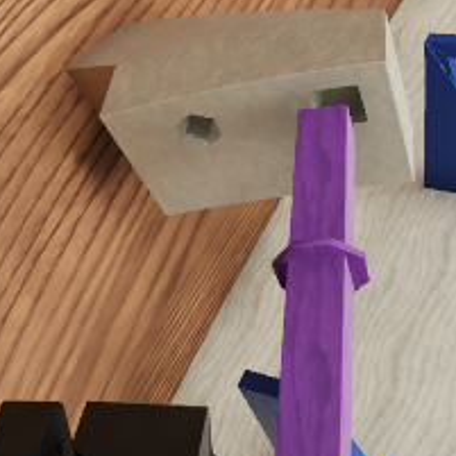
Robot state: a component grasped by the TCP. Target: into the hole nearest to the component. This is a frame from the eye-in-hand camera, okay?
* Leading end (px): (327, 123)
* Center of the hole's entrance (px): (337, 106)
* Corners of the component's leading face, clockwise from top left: (298, 109), (347, 103), (355, 137), (308, 142)
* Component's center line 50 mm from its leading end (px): (322, 255)
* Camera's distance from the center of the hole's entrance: 23.0 cm
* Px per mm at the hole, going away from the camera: 2.4
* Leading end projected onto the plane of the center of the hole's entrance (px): (328, 105)
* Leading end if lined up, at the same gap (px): (336, 124)

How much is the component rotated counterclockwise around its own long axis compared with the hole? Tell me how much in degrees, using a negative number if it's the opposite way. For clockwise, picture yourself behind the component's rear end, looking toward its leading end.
-3

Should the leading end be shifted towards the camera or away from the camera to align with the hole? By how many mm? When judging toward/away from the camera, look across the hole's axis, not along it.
Away, 0.3 mm

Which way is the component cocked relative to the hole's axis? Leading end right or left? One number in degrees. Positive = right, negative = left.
-1
